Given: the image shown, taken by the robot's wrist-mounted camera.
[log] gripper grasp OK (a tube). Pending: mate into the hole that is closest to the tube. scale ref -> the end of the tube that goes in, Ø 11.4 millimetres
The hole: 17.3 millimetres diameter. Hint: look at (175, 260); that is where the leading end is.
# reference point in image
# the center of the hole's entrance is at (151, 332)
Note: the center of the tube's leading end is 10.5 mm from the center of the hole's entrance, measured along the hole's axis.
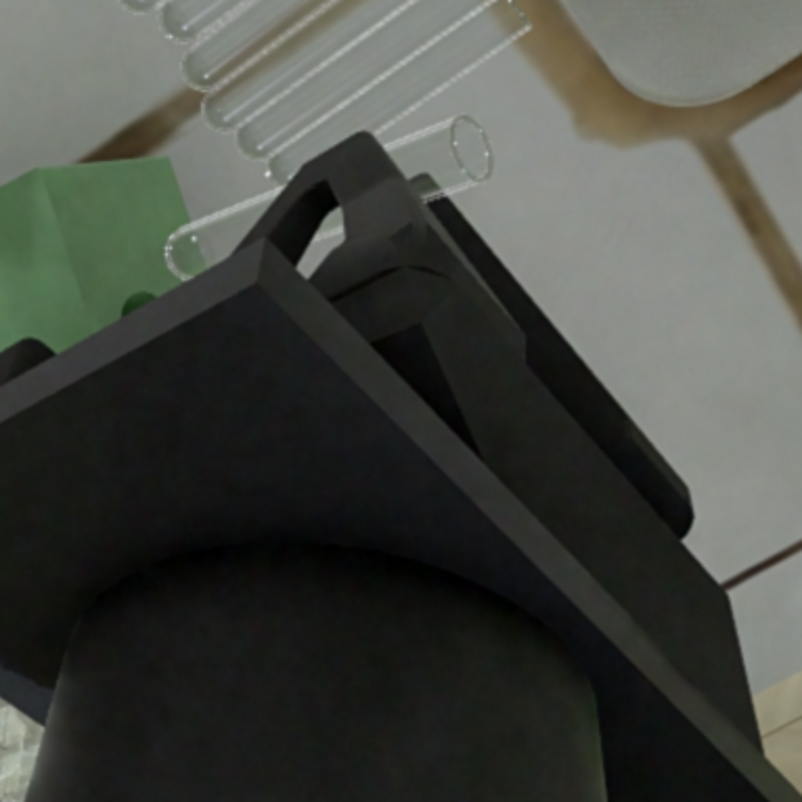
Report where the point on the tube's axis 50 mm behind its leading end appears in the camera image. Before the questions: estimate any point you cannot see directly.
(366, 188)
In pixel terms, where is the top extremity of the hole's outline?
(135, 292)
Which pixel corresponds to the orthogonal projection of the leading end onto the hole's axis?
(189, 317)
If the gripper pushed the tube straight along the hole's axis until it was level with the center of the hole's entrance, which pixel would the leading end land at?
(138, 276)
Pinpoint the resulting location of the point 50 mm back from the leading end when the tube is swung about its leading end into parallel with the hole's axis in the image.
(381, 173)
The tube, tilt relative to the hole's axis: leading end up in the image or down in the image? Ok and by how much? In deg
Up, 2°
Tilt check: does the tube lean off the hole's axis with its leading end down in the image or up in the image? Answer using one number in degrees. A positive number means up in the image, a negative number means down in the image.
2
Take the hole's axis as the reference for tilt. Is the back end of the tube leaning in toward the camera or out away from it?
toward
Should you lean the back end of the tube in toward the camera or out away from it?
away
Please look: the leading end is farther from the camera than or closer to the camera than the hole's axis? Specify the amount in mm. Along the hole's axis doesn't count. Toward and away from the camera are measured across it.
Farther, 3 mm
